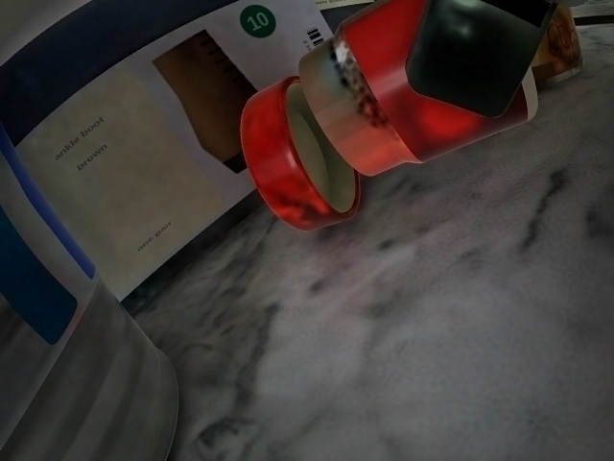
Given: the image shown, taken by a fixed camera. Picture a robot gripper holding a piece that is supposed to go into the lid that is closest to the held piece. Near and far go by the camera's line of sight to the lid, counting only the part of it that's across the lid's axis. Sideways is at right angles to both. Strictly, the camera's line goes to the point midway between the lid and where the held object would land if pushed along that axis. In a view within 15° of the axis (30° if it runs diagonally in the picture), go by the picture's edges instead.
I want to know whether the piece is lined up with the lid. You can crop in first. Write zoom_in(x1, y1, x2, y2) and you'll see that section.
zoom_in(230, 0, 530, 300)
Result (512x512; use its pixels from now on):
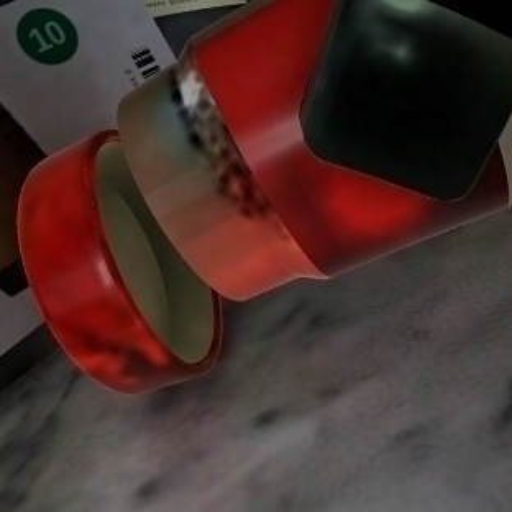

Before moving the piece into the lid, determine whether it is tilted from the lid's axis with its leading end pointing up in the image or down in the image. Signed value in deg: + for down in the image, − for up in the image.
5.9

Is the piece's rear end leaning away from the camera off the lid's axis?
no

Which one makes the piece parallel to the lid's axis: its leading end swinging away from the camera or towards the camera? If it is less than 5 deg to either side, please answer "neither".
neither

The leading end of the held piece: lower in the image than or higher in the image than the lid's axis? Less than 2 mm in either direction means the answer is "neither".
higher

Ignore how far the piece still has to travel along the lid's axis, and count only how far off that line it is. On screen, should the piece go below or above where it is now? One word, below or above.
below

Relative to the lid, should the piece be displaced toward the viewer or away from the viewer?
Toward the viewer
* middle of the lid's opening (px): (166, 247)
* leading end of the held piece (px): (195, 191)
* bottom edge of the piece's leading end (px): (250, 297)
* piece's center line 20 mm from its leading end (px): (298, 138)
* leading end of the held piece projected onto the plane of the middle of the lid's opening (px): (162, 205)
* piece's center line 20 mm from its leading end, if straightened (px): (304, 149)
